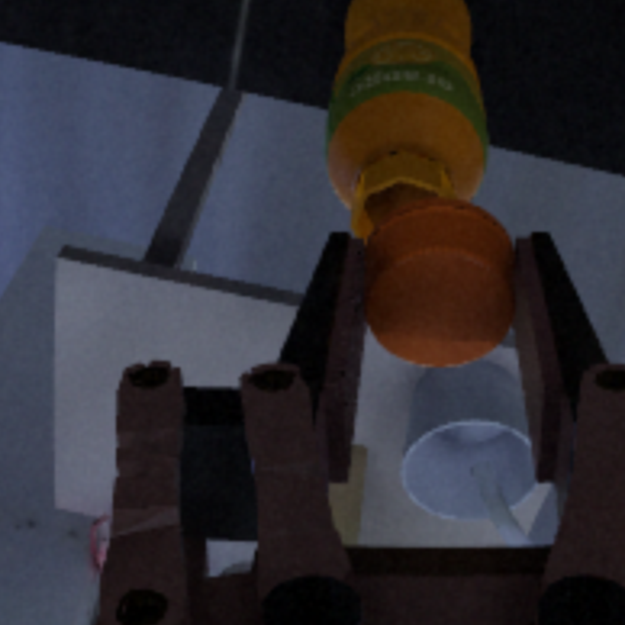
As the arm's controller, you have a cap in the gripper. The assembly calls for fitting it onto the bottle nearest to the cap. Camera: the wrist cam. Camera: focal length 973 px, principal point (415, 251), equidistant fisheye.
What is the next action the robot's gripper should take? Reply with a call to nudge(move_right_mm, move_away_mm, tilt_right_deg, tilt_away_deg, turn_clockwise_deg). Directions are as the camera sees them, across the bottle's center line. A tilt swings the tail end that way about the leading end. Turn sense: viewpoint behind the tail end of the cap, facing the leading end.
nudge(-7.8, 10.7, 0, -3, 0)
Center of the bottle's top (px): (404, 224)
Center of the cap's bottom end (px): (438, 262)
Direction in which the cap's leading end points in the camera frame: [0.00, -0.57, 0.82]
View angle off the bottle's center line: 30 degrees
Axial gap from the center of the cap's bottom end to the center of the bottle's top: 34.7 mm
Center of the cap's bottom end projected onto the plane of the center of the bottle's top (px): (436, 185)
